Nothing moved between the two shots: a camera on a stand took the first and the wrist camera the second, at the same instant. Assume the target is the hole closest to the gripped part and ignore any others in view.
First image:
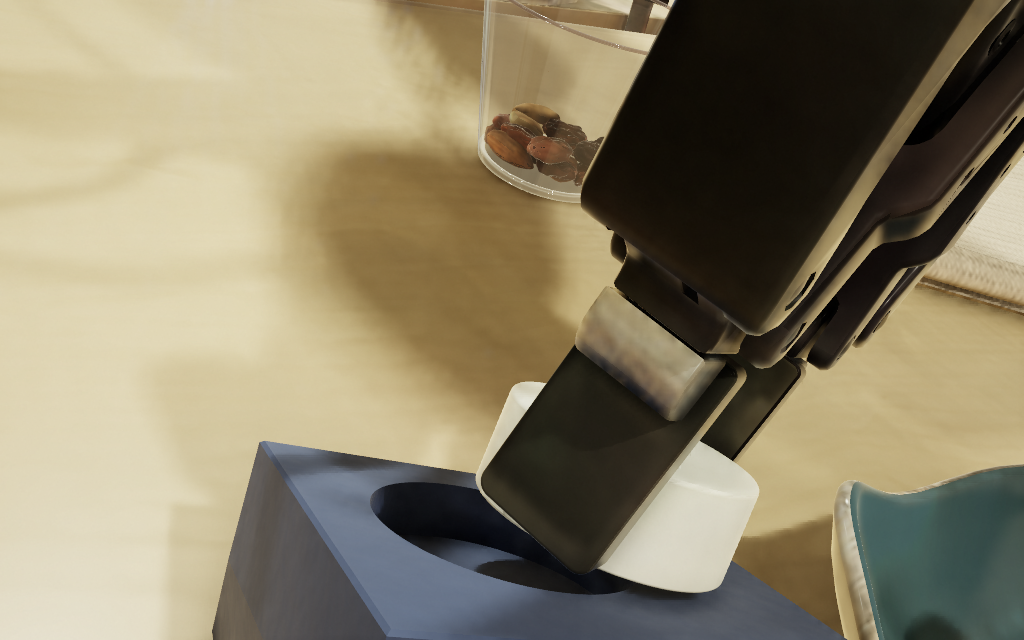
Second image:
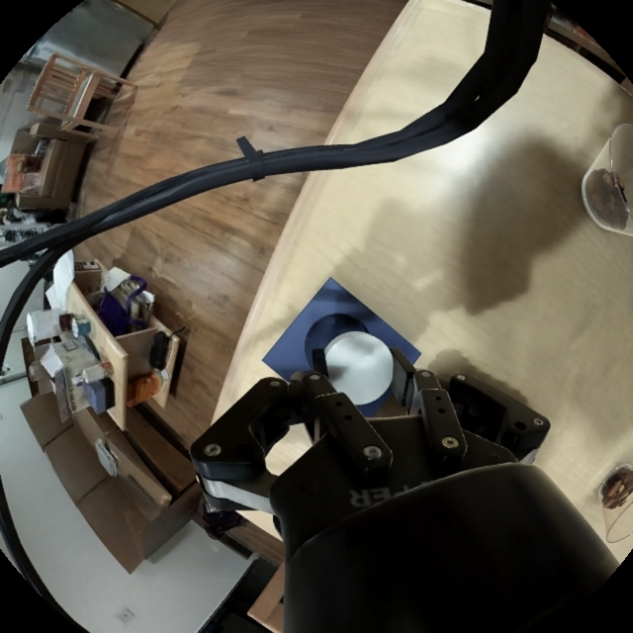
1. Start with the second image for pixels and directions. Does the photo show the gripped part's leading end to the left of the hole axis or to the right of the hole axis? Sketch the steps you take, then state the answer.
Leading end at (354, 365), hole at (338, 347)
Gap along the axis ≈ 4.4 mm
Pushed straight in, it lands at (353, 364)
Its miss has a component of 14.8 px to the right
Scale that way ≈ 1.49 px/mm
Offset = 14.8 / 1.49 = 9.9 mm
Answer: right
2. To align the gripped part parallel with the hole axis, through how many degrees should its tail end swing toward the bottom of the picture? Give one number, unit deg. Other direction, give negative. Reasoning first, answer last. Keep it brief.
Leading end at (354, 365)
10 mm back along its center line: (357, 368)
If it were straight, that would be at (357, 366)
The difference has a component of 1.6 px toward the bottom of the picture
At about 1.61 px/mm, that's 1.6 / 1.61 = 1.0 mm
Its tail end leans asin(1.0 / 10) = 6° that way, so its leading end points toward the top of the picture
Answer: -6
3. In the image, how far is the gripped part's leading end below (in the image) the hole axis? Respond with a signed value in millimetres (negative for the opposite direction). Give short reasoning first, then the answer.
Leading end at (354, 365), hole at (338, 347)
Gap along the axis ≈ 4.4 mm
Pushed straight in, it lands at (353, 364)
Its miss has a component of 17.6 px toward the bottom of the picture
Scale that way ≈ 1.5 px/mm
Offset = 17.6 / 1.5 = 11.7 mm
Answer: 11.7
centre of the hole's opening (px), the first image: (504, 533)
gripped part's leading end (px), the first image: (597, 525)
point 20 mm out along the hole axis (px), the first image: (538, 417)
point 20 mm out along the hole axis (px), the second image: (342, 348)
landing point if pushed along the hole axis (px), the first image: (590, 549)
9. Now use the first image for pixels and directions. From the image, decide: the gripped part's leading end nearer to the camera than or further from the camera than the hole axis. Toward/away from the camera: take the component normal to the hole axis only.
further
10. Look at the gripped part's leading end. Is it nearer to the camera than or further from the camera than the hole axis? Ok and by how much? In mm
further, 5.7 mm
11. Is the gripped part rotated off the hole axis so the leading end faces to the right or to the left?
left
